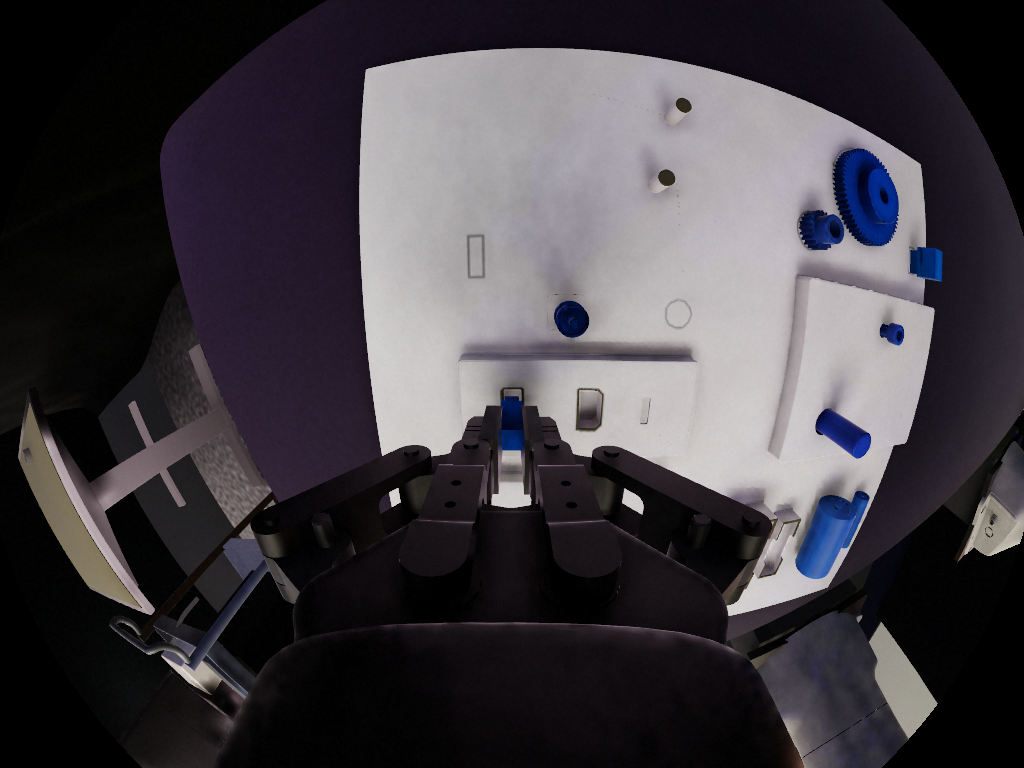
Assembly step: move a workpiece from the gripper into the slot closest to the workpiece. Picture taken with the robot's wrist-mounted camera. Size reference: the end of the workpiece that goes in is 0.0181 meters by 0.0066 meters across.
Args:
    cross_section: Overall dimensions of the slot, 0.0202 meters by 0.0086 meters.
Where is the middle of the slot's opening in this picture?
(512, 409)
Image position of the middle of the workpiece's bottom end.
(512, 413)
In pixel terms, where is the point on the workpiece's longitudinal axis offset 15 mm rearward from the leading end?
(512, 428)
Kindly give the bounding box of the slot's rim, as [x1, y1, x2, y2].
[503, 389, 521, 428]
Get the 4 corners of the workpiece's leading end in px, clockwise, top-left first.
(504, 396), (518, 395), (519, 430), (506, 430)
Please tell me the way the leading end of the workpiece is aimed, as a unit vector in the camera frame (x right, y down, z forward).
[-0.01, -0.34, 0.94]
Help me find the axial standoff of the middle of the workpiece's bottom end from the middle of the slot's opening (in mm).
3.9
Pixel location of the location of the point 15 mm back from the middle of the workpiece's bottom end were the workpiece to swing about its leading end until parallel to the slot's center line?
(510, 426)
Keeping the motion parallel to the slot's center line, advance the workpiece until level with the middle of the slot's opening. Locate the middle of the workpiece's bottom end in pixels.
(512, 410)
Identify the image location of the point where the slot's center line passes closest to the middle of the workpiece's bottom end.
(512, 412)
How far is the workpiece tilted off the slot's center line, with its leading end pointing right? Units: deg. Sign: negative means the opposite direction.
-4
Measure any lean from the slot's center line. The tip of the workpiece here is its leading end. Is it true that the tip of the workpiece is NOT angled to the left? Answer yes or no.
no
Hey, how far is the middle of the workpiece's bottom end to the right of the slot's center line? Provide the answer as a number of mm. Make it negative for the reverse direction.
0.1
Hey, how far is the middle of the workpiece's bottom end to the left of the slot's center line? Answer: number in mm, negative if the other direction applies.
-0.1
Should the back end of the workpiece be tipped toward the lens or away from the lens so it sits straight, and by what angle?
Toward the lens, 2°
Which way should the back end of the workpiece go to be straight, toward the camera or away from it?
Toward the camera, by 2°.
